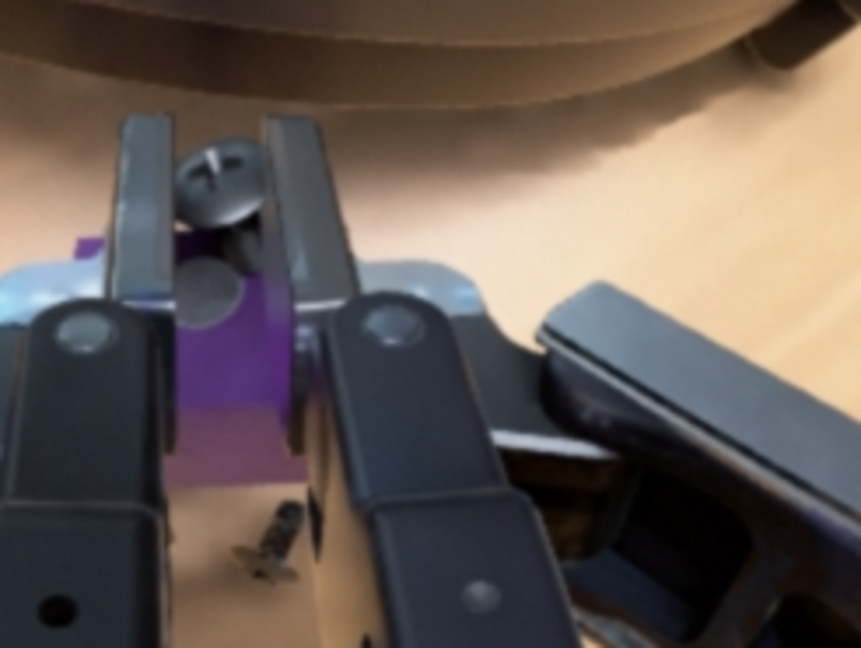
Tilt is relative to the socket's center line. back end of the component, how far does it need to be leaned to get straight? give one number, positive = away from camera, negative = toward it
-7°

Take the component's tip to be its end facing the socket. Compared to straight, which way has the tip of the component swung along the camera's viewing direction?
Toward the camera

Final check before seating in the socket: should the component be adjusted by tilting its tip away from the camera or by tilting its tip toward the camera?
It should be adjusted by tilting its tip 7° away from the camera.

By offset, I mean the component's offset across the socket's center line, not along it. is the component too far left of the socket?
no

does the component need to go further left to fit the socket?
yes

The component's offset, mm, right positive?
7.9 mm
